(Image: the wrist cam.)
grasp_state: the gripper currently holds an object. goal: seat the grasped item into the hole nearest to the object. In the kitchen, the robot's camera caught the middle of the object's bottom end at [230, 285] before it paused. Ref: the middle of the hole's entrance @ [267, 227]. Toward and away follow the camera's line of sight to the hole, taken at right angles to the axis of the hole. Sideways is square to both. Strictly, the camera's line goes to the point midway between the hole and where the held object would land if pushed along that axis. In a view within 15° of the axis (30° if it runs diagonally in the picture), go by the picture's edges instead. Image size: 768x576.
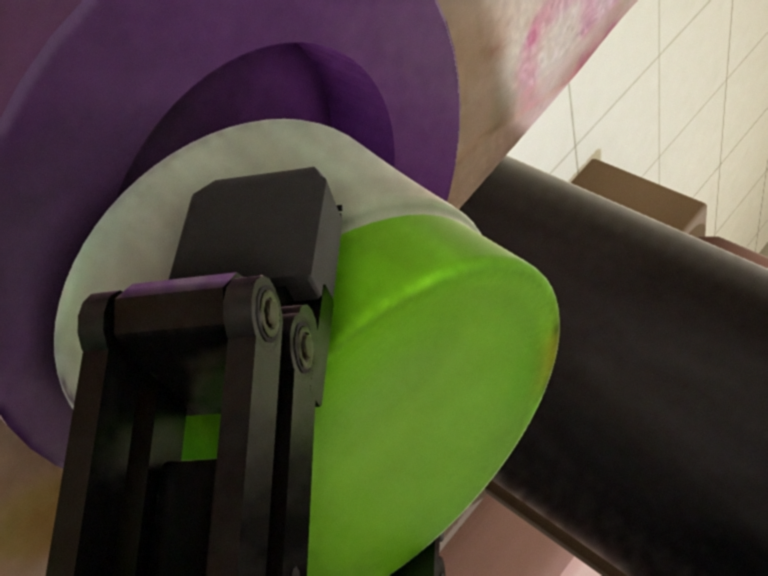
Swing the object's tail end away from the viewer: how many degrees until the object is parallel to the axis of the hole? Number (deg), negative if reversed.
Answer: 2
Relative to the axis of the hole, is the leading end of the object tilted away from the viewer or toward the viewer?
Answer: Away
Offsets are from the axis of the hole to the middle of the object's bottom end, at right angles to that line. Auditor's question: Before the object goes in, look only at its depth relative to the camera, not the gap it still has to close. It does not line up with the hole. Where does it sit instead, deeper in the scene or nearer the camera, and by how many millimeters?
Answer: Nearer the camera, 5.5 mm
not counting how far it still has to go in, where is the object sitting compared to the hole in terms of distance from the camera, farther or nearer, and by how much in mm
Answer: nearer, 5.5 mm
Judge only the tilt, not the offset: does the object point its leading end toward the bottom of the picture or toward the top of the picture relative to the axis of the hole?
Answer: Up
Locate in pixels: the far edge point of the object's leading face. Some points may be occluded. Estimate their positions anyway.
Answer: [324, 340]
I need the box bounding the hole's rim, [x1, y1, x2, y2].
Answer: [102, 42, 394, 389]
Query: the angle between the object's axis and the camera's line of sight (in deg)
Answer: 47
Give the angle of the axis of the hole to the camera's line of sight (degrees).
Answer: 48
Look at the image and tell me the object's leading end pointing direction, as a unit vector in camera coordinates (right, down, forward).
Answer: [-0.62, -0.53, 0.58]
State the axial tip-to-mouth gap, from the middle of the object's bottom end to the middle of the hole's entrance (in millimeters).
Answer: 5.0
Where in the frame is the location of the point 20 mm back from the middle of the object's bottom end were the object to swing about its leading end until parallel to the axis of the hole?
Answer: [305, 336]
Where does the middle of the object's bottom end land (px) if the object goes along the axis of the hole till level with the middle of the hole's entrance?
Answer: [213, 273]
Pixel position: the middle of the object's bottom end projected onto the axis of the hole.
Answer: [285, 237]
